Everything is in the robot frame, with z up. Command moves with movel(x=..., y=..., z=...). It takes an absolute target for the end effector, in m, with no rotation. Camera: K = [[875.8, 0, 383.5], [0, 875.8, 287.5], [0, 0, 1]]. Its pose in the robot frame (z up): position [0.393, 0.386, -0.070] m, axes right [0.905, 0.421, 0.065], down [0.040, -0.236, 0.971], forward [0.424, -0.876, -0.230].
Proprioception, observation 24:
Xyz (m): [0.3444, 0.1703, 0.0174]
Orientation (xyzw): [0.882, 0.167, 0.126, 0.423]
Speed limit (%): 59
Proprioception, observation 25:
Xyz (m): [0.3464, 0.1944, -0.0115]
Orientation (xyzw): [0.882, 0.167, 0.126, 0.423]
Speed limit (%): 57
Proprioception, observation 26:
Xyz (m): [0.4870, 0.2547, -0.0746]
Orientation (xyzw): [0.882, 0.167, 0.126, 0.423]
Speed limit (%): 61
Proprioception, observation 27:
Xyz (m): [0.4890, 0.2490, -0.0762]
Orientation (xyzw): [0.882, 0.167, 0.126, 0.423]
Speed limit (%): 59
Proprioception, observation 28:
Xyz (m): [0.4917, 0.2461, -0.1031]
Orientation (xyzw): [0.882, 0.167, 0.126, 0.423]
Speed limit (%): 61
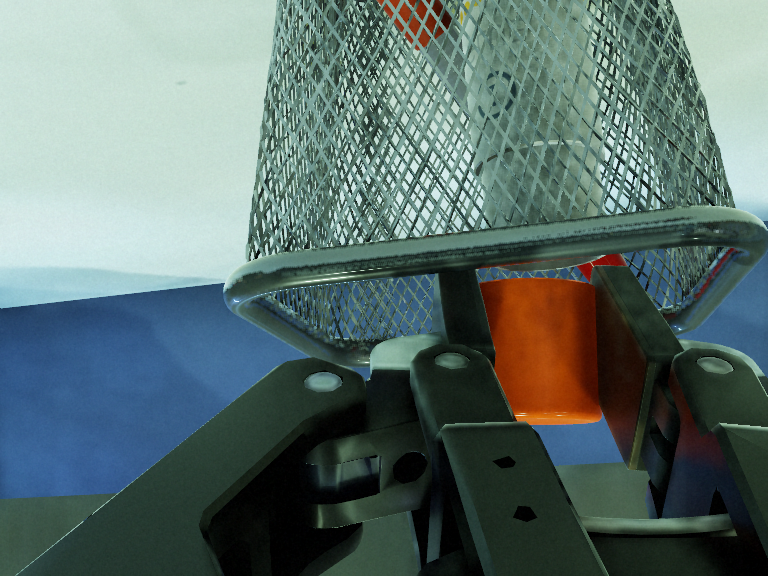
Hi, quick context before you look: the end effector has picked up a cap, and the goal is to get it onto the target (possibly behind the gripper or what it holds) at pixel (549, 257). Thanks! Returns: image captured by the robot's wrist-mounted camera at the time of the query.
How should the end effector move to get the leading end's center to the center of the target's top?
movel(x=0.4970, y=0.2472, z=-0.1102)
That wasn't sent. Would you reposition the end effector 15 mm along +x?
movel(x=0.5067, y=0.2461, z=-0.1031)
